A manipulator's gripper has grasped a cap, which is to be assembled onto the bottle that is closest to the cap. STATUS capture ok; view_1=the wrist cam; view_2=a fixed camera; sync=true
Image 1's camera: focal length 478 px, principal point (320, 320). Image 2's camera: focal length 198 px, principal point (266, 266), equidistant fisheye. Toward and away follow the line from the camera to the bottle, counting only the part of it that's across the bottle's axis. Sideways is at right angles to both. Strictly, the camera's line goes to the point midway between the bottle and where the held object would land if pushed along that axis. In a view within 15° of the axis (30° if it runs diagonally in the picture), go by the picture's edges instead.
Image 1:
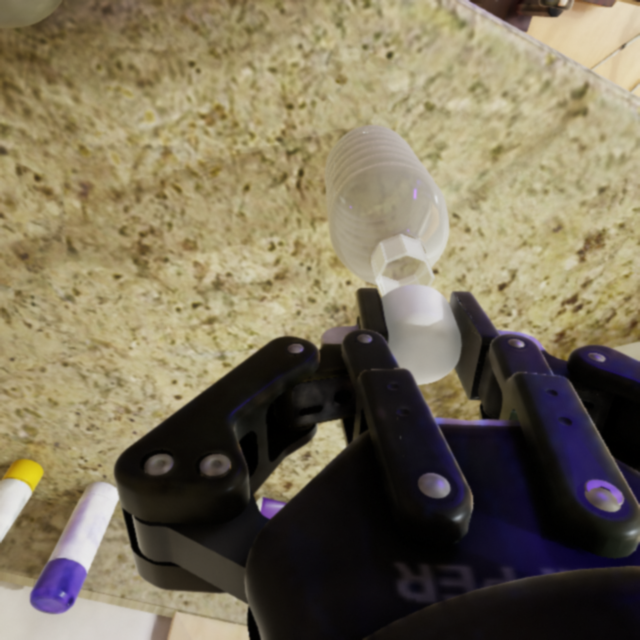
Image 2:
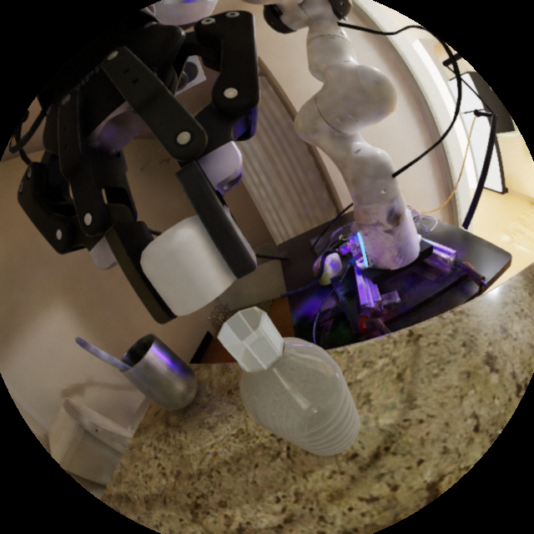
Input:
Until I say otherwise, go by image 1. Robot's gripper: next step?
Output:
Shift the cap 2.4 mm to the right and 4.1 mm toward the viewer. Then slide it straight on.
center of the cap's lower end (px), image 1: (411, 319)
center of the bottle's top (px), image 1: (405, 279)
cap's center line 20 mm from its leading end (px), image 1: (420, 351)
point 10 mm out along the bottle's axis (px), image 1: (409, 291)
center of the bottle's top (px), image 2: (240, 325)
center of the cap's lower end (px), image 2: (206, 288)
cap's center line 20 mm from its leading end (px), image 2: (173, 239)
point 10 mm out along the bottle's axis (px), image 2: (227, 307)
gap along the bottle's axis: 22.4 mm
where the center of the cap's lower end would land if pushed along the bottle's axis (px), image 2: (239, 332)
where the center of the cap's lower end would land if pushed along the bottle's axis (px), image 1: (402, 289)
